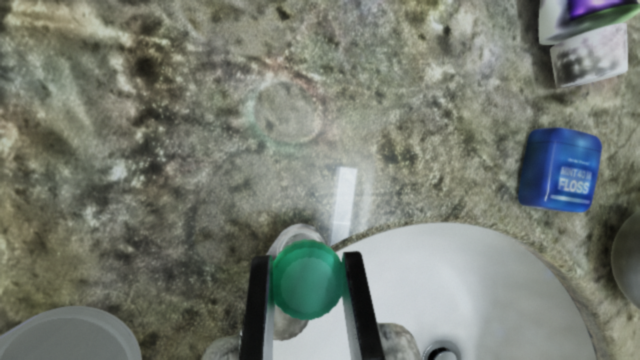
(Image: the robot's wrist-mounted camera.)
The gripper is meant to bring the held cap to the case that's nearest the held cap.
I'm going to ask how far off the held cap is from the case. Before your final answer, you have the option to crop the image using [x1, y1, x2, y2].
[210, 190, 360, 340]
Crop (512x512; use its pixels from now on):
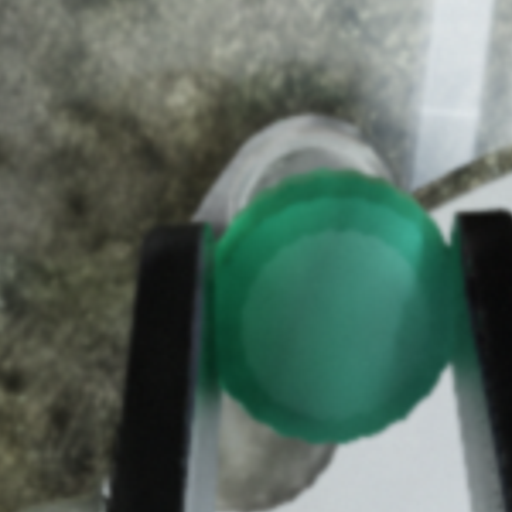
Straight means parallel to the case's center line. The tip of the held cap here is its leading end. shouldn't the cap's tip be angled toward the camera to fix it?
yes
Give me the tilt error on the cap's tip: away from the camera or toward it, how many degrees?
Away from the camera, 4°
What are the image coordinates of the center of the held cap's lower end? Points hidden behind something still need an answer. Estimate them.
[331, 292]
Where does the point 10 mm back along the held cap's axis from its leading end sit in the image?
[335, 323]
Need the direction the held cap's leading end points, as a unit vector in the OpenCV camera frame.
[-0.10, 0.02, 0.99]
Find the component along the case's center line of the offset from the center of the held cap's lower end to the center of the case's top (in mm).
26.1 mm
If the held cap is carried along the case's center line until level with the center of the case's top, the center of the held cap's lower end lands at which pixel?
[314, 222]
